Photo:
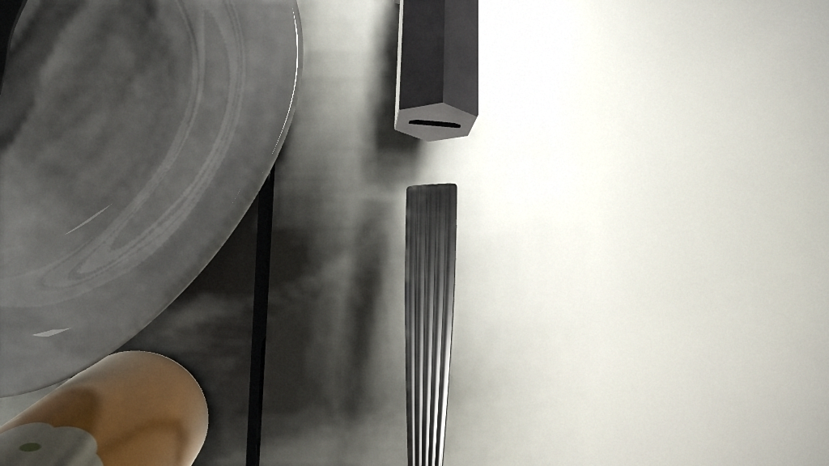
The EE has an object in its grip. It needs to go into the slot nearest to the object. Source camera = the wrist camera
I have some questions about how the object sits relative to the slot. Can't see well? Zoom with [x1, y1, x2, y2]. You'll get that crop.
[250, 10, 580, 340]
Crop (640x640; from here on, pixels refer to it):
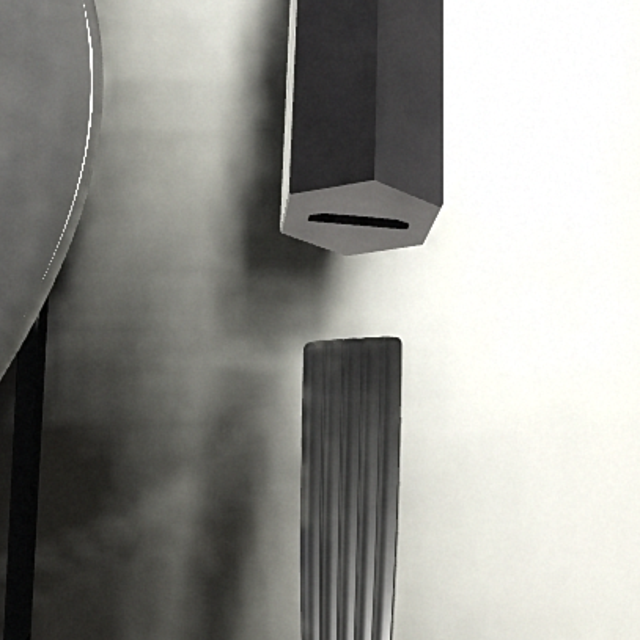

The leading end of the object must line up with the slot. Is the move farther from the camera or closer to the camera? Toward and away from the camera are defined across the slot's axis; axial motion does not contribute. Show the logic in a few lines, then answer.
Leading end at (352, 338), slot at (359, 220)
Gap along the axis ≈ 21.7 mm
Pushed straight in, it lands at (356, 201)
Its miss has a component of 19.6 px closer to the camera
Scale that way ≈ 3.05 px/mm
Offset = 19.6 / 3.05 = 6.4 mm
Answer: Farther

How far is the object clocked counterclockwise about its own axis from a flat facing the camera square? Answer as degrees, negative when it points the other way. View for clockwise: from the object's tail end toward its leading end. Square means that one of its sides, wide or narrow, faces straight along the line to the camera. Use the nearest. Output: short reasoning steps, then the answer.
Across its leading end, its midline runs from (304, 341) to (402, 335)
Square to the camera, that would run from (303, 337) to (402, 339)
So it's rolled about 11° counterclockwise
Answer: 11

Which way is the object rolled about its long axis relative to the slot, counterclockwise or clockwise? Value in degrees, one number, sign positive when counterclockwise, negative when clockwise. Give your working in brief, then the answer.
Across its leading end, its midline runs from (304, 341) to (402, 335)
Matched to the slot, that would run from (303, 334) to (401, 342)
So it's rolled about 19° counterclockwise
Answer: 19
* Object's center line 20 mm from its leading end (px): (350, 472)
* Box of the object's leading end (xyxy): [305, 334, 401, 343]
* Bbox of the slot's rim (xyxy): [307, 213, 409, 229]
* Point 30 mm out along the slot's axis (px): (354, 407)
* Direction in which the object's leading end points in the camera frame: [0.03, -0.95, 0.31]
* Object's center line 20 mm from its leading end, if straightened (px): (349, 474)
